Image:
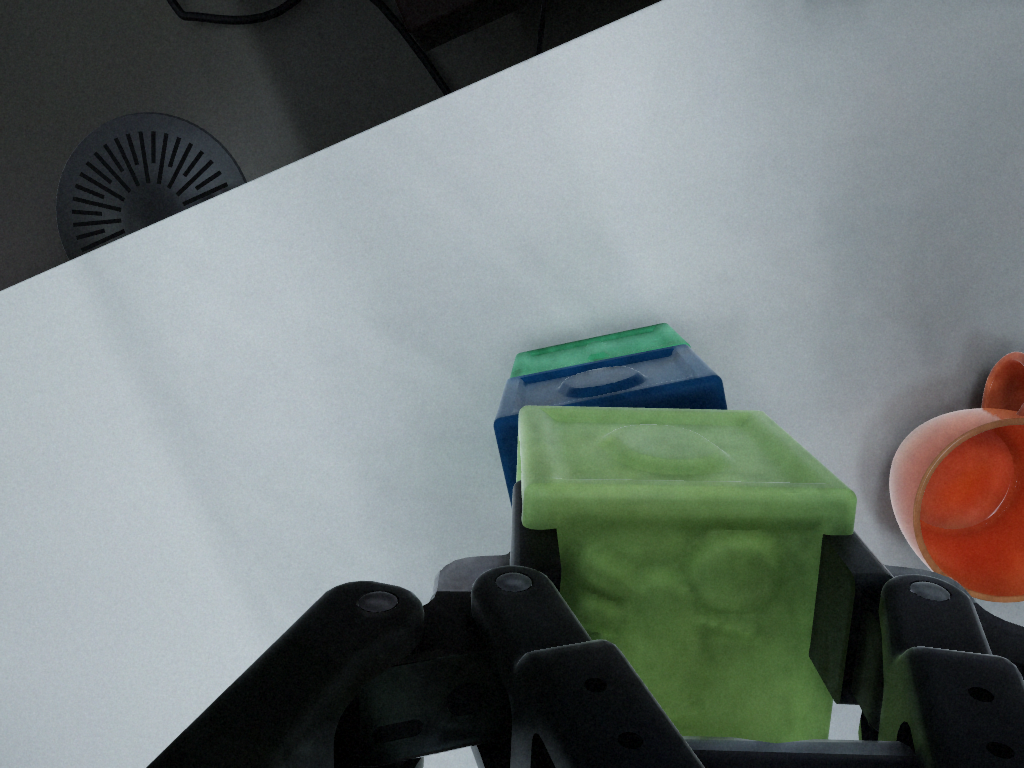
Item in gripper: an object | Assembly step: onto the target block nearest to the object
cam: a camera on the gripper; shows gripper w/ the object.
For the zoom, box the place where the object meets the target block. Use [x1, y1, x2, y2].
[400, 280, 840, 720]
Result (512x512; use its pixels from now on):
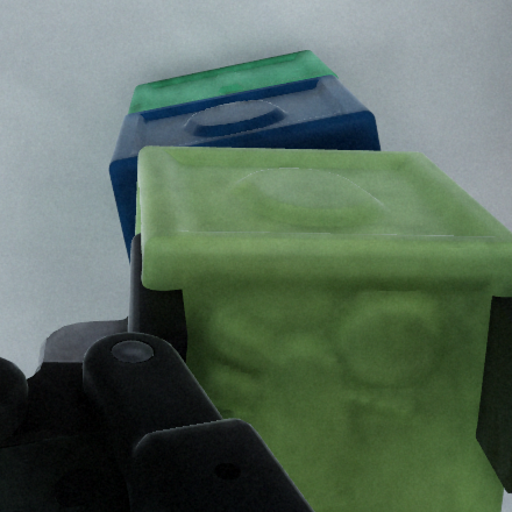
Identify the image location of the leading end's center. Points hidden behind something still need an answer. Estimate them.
[272, 281]
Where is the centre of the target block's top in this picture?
[264, 267]
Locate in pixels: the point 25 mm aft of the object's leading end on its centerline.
[294, 336]
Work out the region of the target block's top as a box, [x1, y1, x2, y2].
[106, 110, 420, 413]
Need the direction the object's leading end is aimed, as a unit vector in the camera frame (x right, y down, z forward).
[-0.01, -0.22, 0.98]
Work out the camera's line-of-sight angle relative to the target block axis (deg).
19
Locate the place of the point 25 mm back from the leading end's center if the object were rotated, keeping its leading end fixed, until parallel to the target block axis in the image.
[285, 331]
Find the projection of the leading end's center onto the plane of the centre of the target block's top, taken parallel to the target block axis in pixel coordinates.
[269, 267]
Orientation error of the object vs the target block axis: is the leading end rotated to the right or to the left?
Left
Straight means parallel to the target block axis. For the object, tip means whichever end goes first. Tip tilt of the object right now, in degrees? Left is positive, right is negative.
+3°
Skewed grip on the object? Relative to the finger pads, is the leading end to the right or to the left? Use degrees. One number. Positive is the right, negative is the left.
0
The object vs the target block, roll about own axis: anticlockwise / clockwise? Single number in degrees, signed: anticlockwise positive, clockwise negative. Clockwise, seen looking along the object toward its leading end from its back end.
-14
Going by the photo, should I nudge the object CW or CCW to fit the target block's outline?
Nudge it 14° CCW.
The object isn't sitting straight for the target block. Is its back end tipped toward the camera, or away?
Away
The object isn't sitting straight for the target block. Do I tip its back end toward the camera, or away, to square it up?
Toward
